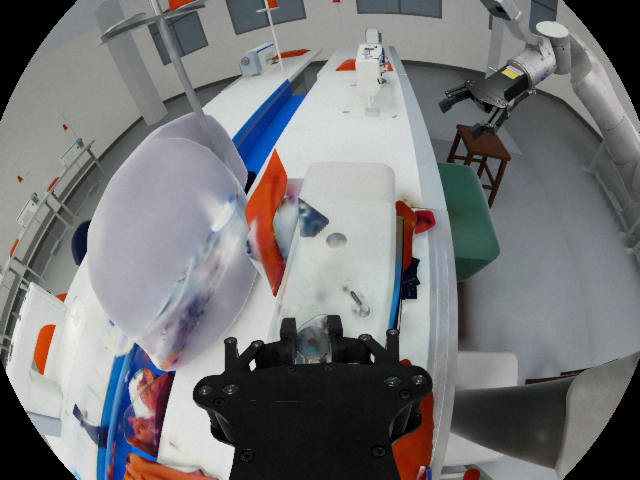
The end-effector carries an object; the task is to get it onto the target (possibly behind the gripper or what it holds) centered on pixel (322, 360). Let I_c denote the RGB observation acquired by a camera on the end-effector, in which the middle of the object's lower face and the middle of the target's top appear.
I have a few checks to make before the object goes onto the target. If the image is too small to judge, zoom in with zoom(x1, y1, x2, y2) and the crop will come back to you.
zoom(260, 300, 360, 400)
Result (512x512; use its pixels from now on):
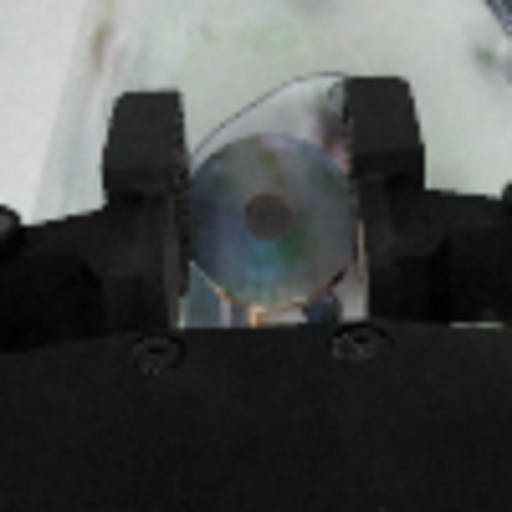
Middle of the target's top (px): (320, 308)
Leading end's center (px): (272, 230)
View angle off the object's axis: 8°
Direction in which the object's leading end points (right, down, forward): [0.02, 0.55, 0.84]
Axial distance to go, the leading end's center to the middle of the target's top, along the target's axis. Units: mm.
Hard to tell from nearly end-on: roughly 19 to 38 mm. A side view would settle it.
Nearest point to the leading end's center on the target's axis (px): (294, 291)
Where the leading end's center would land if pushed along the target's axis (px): (301, 256)
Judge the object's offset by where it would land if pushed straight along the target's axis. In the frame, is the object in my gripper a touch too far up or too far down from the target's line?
up
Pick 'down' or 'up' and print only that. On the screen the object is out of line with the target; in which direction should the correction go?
down
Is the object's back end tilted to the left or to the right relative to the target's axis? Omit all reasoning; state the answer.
Right
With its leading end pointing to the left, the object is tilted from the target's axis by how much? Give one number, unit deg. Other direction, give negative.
7
